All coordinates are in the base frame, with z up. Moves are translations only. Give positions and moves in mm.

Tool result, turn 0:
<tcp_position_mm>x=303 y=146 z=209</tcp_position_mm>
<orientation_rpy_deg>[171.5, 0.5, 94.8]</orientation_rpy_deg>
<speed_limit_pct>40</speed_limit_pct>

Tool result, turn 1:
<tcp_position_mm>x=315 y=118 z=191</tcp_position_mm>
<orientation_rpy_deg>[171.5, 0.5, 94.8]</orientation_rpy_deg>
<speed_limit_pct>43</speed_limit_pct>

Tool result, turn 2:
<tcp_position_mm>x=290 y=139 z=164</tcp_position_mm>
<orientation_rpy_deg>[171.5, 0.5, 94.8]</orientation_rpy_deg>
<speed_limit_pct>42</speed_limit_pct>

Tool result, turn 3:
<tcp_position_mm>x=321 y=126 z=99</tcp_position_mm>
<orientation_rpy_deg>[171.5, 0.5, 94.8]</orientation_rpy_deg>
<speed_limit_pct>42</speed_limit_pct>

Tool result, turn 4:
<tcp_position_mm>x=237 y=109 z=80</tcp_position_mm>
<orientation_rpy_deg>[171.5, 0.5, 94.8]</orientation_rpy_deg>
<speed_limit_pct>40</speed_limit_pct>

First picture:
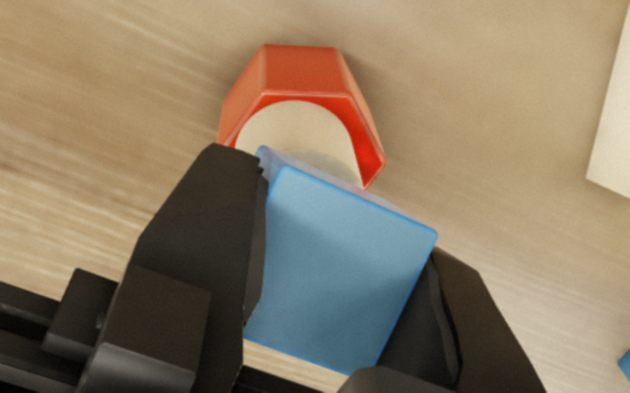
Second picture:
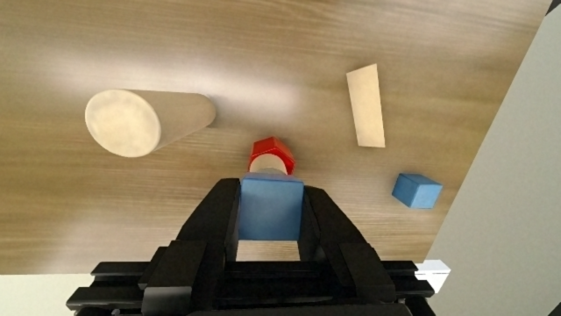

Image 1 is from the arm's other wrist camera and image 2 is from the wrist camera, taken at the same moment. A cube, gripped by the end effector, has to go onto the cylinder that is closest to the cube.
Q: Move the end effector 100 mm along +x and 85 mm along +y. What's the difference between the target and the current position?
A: x=100 y=85 z=0
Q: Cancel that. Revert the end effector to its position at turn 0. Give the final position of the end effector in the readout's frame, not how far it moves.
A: x=303 y=146 z=209
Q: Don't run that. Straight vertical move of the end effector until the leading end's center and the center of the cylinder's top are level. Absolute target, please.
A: x=237 y=109 z=70
